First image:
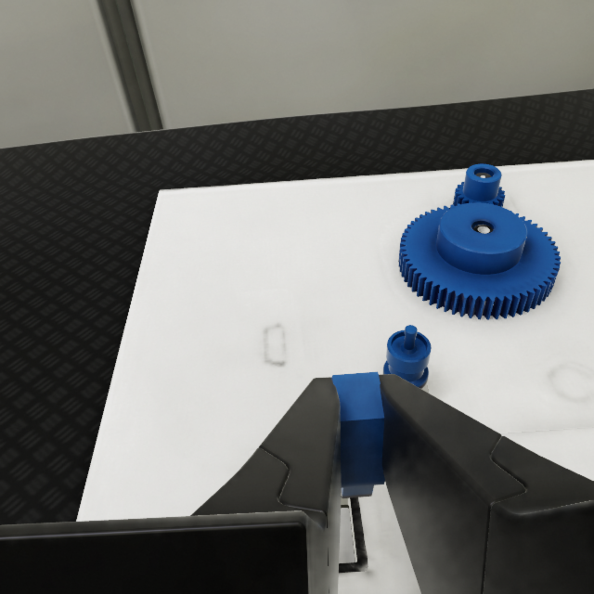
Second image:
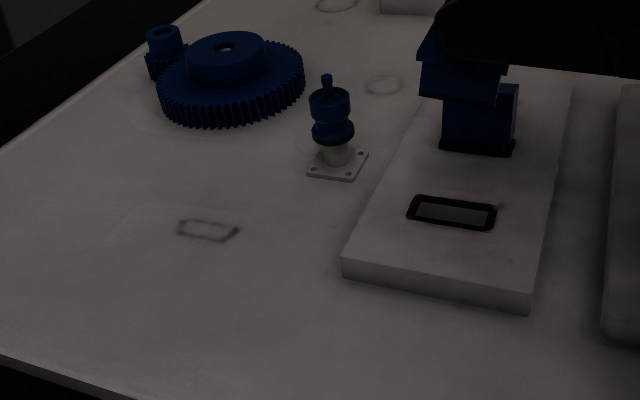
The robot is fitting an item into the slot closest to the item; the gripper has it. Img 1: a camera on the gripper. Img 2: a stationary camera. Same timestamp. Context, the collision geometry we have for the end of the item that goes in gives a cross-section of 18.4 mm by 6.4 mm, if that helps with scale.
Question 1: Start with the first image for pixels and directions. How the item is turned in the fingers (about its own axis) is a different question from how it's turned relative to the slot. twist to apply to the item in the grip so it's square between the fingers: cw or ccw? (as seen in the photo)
cw

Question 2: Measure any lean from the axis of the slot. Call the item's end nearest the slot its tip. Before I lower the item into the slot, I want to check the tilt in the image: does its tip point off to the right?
No

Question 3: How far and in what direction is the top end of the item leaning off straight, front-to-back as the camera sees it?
6.7° toward the camera

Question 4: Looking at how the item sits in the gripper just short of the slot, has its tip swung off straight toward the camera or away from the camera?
Its tip has swung 6.7° away from the camera.

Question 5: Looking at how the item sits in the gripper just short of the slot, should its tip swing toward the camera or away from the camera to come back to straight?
Its tip should swing 6.7° toward the camera.

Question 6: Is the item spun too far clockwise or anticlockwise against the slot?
anticlockwise

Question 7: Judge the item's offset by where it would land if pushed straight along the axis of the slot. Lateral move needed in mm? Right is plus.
-2.7 mm
